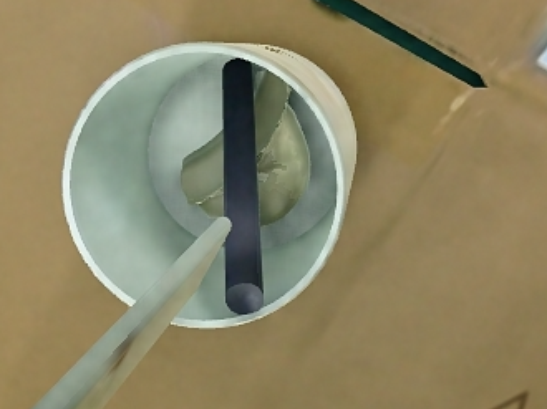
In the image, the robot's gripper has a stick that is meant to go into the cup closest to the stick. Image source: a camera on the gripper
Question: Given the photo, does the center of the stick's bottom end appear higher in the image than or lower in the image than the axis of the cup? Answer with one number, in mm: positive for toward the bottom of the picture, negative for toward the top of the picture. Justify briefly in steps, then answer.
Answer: Leading end at (206, 255), cup at (195, 193)
Gap along the axis ≈ 44.2 mm
Pushed straight in, it lands at (239, 216)
Its miss has a component of 20.1 px toward the bottom of the picture
Scale that way ≈ 3.48 px/mm
Offset = 20.1 / 3.48 = 5.8 mm
Answer: 5.8

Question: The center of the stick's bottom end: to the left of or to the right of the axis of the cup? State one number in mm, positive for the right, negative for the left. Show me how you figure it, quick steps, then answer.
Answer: Leading end at (206, 255), cup at (195, 193)
Gap along the axis ≈ 44.2 mm
Pushed straight in, it lands at (239, 216)
Its miss has a component of 44.7 px to the right
Scale that way ≈ 3.47 px/mm
Offset = 44.7 / 3.47 = 12.9 mm
Answer: 12.9

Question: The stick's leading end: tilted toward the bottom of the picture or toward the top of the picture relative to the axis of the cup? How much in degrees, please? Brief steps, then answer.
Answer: Leading end at (206, 255)
50 mm back along its center line: (142, 328)
If it were straight, that would be at (145, 327)
The difference has a component of 1.6 px toward the bottom of the picture
At about 5.33 px/mm, that's 1.6 / 5.33 = 0.3 mm
Its back end leans asin(0.3 / 50) = 0° that way
Answer: 0 degrees

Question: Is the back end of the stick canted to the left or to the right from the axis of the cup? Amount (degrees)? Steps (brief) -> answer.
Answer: Leading end at (206, 255)
50 mm back along its center line: (142, 328)
If it were straight, that would be at (145, 327)
The difference has a component of 3.1 px to the left
At about 5.49 px/mm, that's 3.1 / 5.49 = 0.6 mm
Its back end leans asin(0.6 / 50) = 1° that way, so its leading end points to the right
Answer: left, 1 degree

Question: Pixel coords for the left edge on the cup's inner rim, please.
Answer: (66, 186)

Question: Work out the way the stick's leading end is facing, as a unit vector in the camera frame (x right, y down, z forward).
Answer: [0.31, -0.33, 0.89]

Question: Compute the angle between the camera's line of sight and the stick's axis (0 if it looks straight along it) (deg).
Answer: 20 degrees

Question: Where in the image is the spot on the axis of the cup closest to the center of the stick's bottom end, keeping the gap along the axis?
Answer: (153, 227)
